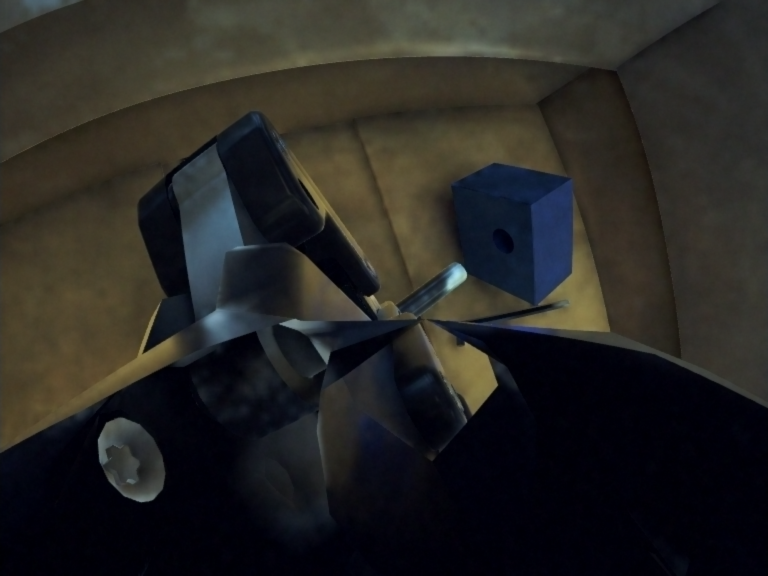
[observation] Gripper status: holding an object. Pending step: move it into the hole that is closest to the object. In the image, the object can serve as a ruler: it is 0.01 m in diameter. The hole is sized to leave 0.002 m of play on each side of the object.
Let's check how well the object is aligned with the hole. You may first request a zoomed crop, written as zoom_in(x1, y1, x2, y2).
zoom_in(360, 160, 550, 350)
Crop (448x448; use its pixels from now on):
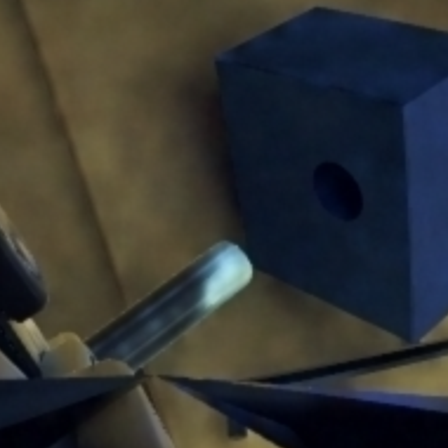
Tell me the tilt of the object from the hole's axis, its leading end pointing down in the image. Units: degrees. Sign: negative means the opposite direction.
-3
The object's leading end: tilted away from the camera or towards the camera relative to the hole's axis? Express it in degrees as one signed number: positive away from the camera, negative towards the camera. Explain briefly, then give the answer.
Leading end at [233, 262]
20 mm back along its center line: [163, 315]
If it were straight, that would be at [158, 313]
The difference has a component of 3.0 px towards the camera
At about 2.35 px/mm, that's 3.0 / 2.35 = 1.3 mm
Its back end leans asin(1.3 / 20) = 4° that way, so its leading end points away from the camera
=> 4
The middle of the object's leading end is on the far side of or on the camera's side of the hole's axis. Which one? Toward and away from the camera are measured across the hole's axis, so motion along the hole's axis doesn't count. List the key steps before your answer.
Leading end at [233, 262], hole at [337, 191]
Gap along the axis ≈ 30.5 mm
Pushed straight in, it lands at [332, 195]
Its miss has a component of 5.8 px away from the camera
Scale that way ≈ 2.93 px/mm
Offset = 5.8 / 2.93 = 2.0 mm
=> far side
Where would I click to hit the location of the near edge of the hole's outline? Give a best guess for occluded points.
[354, 179]
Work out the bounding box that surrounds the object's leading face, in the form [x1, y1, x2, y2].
[215, 240, 253, 284]
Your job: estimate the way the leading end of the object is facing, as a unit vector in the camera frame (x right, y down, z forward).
[0.75, -0.52, 0.42]
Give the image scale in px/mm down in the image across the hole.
4.7
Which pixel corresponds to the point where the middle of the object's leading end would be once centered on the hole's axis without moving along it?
[238, 259]
